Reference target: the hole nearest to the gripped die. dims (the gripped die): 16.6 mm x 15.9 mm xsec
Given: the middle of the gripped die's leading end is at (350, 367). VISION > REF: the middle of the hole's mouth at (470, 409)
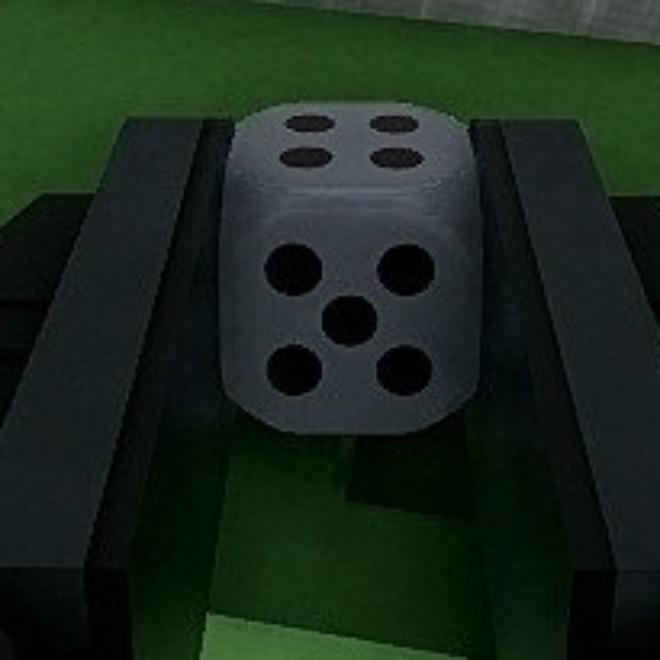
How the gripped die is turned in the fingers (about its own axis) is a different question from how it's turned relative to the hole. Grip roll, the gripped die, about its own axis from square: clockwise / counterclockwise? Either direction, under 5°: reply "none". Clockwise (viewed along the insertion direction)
none
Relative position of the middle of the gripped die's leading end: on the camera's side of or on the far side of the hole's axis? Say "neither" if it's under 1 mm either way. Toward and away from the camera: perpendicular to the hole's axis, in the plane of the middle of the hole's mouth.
neither
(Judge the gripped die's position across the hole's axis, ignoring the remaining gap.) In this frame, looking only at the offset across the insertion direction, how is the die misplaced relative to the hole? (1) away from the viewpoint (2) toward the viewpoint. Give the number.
2
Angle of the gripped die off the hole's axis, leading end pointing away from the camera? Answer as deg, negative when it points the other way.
-20
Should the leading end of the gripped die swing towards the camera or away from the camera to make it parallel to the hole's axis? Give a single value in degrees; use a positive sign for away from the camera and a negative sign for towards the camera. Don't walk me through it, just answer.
20
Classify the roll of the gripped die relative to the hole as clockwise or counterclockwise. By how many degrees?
9° counterclockwise
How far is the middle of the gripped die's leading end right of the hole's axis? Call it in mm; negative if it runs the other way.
-9
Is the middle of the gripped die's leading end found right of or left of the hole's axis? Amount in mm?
9 mm left
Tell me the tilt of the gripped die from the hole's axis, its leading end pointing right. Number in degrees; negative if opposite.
2
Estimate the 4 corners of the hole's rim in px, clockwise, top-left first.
(368, 300), (594, 331), (595, 541), (328, 498)
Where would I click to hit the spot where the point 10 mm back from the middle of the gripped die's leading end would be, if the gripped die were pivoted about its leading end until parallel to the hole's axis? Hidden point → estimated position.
(351, 266)
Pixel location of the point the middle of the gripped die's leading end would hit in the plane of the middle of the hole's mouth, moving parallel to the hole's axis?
(349, 408)
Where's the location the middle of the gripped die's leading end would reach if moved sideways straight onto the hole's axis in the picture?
(474, 368)
